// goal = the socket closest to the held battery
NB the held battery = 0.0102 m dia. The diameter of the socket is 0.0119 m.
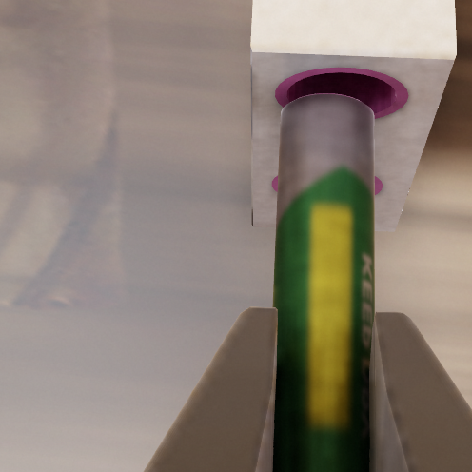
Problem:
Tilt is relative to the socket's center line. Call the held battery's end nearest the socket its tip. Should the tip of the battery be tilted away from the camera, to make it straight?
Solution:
No

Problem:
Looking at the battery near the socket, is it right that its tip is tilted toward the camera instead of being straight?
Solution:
No

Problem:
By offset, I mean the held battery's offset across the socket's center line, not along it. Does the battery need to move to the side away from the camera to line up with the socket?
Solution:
No
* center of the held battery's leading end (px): (327, 111)
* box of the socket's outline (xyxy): [286, 72, 396, 117]
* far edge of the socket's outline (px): (341, 117)
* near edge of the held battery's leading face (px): (327, 89)
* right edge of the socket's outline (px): (396, 96)
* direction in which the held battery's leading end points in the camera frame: [0.02, -0.87, 0.50]
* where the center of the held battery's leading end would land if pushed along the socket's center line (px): (327, 104)
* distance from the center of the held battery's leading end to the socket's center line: 2.8 mm
